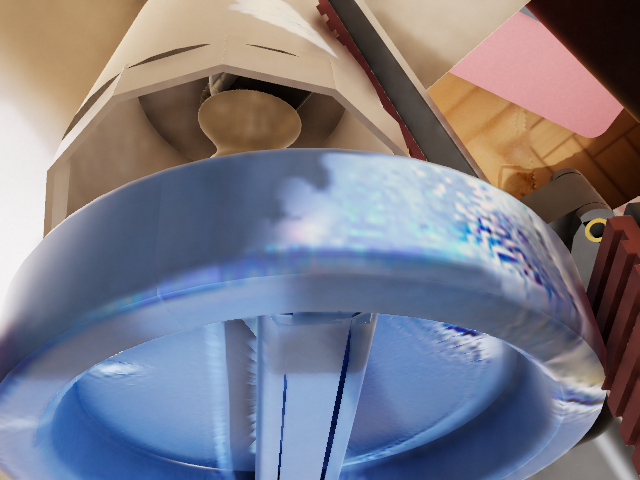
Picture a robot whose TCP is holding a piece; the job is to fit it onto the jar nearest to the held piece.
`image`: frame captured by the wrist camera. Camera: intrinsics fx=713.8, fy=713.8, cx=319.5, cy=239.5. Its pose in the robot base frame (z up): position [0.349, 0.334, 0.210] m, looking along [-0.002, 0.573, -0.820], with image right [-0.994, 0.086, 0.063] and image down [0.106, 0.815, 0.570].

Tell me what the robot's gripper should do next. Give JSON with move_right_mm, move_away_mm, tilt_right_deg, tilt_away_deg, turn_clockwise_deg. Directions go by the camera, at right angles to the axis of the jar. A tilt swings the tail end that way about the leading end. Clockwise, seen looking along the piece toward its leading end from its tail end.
{"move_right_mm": -10.7, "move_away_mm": 6.4, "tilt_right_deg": -2, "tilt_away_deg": -17, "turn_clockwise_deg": 0}

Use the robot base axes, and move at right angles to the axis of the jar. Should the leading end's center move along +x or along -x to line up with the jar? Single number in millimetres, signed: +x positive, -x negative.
11.5

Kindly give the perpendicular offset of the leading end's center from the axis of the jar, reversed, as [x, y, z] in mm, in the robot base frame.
[11.5, 4.9, 0.0]

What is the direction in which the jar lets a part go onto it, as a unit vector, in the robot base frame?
[0.00, 0.00, -1.00]

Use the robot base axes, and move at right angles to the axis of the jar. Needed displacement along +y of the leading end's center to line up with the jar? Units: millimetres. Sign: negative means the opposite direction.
4.9
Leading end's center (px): [298, 342]
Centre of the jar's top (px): [237, 249]
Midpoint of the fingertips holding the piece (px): [280, 243]
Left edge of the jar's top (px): [40, 249]
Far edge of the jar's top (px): [241, 385]
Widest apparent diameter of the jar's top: 385 px
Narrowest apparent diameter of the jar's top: 312 px
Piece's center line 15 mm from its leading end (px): [304, 432]
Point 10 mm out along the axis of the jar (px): [236, 280]
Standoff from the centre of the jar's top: 34.4 mm
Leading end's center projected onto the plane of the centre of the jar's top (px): [291, 223]
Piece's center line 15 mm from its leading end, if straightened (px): [301, 415]
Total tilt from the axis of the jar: 17°
